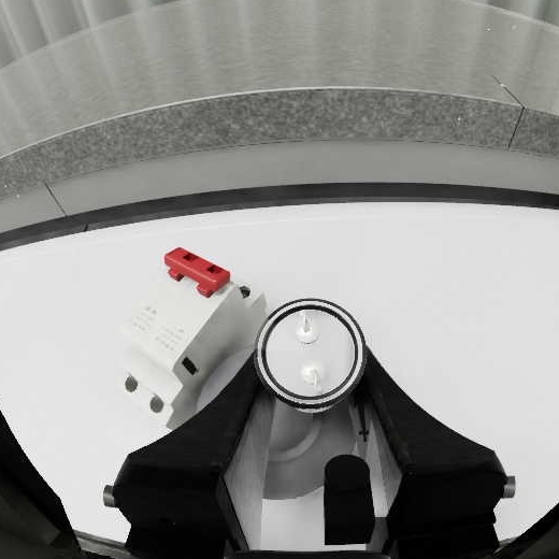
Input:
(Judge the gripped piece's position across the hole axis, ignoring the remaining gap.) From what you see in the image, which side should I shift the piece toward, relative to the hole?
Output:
The left

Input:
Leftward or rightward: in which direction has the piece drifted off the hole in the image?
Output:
Rightward

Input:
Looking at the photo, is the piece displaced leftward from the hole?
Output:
No

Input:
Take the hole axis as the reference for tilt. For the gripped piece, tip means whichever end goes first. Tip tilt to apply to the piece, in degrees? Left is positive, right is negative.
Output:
+3°

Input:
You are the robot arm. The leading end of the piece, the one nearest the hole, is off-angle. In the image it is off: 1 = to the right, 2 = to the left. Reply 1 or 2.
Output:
1

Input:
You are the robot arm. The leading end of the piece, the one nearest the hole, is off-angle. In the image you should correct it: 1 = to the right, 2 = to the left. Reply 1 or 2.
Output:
2

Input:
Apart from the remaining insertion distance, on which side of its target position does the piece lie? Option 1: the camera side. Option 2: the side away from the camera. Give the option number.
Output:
2

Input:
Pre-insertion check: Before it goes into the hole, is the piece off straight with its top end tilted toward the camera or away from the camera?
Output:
Its top end is tilted 12° toward the camera.

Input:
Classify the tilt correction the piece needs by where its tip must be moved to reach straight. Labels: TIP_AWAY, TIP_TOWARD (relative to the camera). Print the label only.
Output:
TIP_TOWARD
